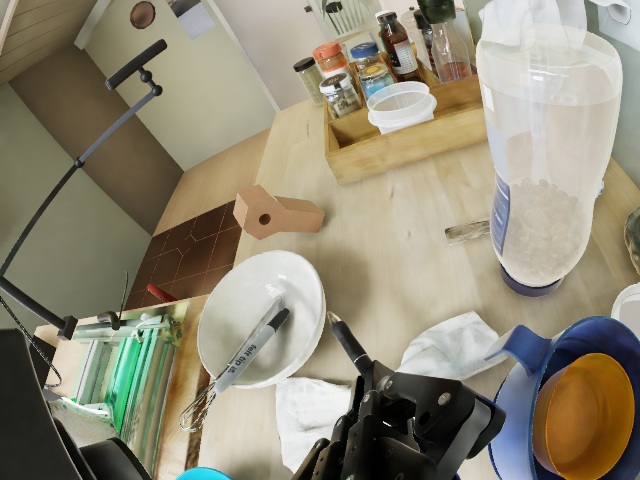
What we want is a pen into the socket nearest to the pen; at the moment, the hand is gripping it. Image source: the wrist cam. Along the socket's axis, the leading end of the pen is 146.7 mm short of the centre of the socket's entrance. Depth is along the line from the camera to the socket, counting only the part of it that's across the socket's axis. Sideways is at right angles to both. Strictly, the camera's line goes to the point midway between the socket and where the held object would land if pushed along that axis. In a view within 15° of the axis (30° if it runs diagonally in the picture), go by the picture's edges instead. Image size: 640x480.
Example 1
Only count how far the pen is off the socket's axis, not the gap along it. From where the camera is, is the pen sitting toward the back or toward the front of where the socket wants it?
back

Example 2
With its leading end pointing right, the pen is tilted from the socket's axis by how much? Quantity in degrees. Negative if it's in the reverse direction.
4

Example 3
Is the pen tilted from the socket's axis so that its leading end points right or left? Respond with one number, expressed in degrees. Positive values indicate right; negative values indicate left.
4

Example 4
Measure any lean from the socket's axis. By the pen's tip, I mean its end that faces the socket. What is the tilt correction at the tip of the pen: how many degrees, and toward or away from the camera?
3° away from the camera

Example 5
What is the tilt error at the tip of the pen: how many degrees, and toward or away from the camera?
3° toward the camera

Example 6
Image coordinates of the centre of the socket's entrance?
[264, 219]

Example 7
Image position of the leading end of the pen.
[328, 312]

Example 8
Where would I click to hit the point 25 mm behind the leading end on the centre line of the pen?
[345, 336]

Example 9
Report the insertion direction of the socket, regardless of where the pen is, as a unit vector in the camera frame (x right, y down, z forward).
[-0.49, -0.48, 0.73]

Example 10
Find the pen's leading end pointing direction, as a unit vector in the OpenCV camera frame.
[-0.45, -0.56, 0.70]

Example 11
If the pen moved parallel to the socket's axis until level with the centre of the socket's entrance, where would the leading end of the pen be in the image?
[260, 224]
